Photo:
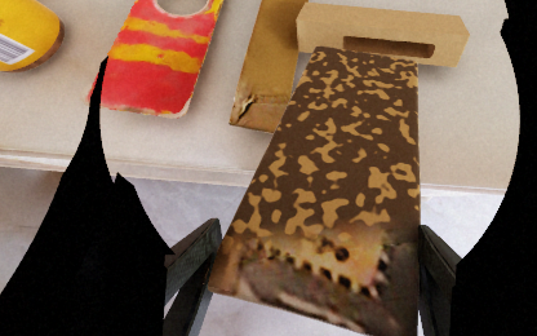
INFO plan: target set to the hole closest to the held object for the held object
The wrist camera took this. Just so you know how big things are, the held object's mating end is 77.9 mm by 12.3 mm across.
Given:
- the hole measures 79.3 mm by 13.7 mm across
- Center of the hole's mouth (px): [386, 47]
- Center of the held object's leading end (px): [365, 57]
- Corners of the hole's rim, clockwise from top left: [340, 35], [436, 44], [431, 58], [340, 49]
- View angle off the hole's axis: 29°
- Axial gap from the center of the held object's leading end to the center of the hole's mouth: 29 mm
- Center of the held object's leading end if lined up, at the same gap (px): [387, 66]
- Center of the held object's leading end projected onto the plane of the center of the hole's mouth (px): [366, 39]
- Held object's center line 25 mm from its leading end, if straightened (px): [364, 76]
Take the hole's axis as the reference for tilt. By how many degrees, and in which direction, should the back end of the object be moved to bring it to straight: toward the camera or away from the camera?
3°, toward the camera
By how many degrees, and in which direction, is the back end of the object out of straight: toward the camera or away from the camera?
3°, away from the camera
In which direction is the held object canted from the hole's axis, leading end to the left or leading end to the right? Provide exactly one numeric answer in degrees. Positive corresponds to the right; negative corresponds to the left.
+6
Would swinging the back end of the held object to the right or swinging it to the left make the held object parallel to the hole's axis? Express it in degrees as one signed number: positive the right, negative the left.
+6
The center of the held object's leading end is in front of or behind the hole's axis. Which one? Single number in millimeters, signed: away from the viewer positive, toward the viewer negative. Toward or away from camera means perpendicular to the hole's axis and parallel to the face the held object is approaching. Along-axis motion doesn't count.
-8
